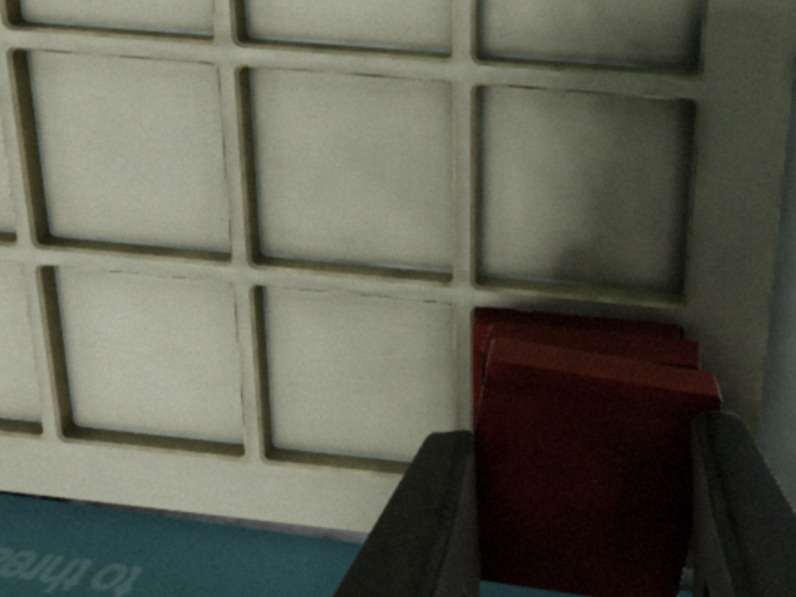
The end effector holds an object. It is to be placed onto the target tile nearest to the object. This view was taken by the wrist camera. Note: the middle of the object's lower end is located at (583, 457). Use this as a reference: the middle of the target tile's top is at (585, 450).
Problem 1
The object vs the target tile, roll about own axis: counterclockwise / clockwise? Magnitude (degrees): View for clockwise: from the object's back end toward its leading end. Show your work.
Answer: Across its leading end, its midline runs from (472, 440) to (692, 474)
Matched to the target tile, that would run from (471, 455) to (694, 460)
So it's rolled about 8° clockwise
Answer: Clockwise, 8°
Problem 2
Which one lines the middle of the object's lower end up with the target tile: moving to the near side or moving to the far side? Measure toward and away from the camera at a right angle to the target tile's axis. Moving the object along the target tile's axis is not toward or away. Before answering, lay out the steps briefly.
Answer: Leading end at (583, 457), target tile at (585, 450)
Gap along the axis ≈ 4.0 mm
Pushed straight on, it lands at (587, 433)
Its miss has a component of 16.7 px to the near side
Scale that way ≈ 7.31 px/mm
Offset = 16.7 / 7.31 = 2.3 mm
Answer: Far side
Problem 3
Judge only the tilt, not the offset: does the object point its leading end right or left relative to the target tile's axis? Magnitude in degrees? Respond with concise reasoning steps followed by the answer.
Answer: Leading end at (583, 457)
10 mm back along its center line: (584, 517)
If it were straight, that would be at (571, 526)
The difference has a component of 10.9 px right
At about 9.92 px/mm, that's 10.9 / 9.92 = 1.1 mm
Its back end leans asin(1.1 / 10) = 6° that way, so its leading end points left
Answer: Left, 6°
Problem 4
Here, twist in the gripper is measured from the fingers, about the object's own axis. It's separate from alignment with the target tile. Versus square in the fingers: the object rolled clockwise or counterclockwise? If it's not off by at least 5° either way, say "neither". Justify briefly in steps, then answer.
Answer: Across its leading end, its midline runs from (472, 440) to (692, 474)
Square in the fingers, that would run from (471, 462) to (695, 453)
So it's rolled about 12° clockwise
Answer: Clockwise
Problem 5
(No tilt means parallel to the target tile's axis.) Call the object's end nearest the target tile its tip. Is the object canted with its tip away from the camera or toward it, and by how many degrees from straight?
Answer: Tip away from the camera, 7°
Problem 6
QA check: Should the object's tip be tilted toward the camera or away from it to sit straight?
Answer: The tip should be tilted 7° toward the camera.
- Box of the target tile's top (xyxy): [477, 344, 701, 551]
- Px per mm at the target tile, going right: 8.5
